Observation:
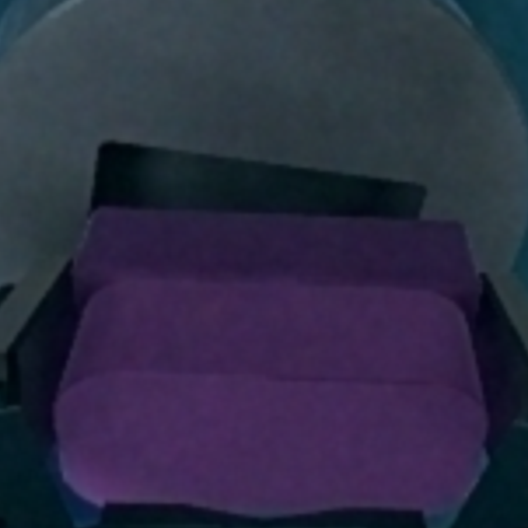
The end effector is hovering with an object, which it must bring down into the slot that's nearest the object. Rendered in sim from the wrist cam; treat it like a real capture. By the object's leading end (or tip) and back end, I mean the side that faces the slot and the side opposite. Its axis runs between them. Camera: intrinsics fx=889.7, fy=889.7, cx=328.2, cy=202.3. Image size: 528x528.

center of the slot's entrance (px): (255, 232)
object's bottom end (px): (278, 286)
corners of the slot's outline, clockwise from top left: (99, 139), (430, 185), (384, 308), (79, 279)
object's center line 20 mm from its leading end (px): (275, 363)
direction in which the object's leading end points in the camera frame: [-0.02, -0.55, 0.84]
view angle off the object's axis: 38 degrees
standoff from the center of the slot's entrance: 21 mm
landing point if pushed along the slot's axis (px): (266, 221)
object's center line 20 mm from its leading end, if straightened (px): (293, 363)
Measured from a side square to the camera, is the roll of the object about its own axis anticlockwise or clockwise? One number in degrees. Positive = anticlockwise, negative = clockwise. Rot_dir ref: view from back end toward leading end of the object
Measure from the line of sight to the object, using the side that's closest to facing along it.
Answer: 0
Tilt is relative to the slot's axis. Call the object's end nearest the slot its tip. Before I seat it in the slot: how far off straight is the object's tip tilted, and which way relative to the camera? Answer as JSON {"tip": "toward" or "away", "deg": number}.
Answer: {"tip": "away", "deg": 2}
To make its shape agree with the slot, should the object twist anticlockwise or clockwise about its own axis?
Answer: clockwise
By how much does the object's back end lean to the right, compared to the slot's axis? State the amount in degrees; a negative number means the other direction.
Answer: -8
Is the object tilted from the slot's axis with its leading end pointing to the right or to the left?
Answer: right
